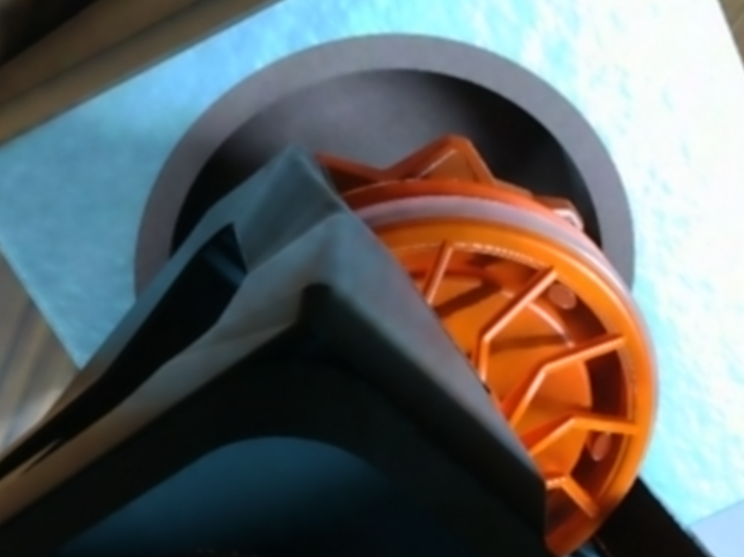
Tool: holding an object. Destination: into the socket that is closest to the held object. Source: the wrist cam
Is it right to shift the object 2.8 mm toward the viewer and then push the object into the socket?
No. Tilt the object's rear end 4° toward the viewer, pivoting on its leading end. Then make that move, and guide it straight in.

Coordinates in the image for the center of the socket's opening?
[387, 281]

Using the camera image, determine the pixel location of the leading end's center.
[399, 324]

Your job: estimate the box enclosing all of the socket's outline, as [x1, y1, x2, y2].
[167, 68, 601, 469]

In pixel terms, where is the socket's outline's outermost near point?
[336, 75]

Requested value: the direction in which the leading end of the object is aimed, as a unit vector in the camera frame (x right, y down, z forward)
[-0.12, -0.45, 0.88]

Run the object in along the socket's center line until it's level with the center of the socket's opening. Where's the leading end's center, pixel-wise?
[394, 300]

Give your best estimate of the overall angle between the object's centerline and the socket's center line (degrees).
4°
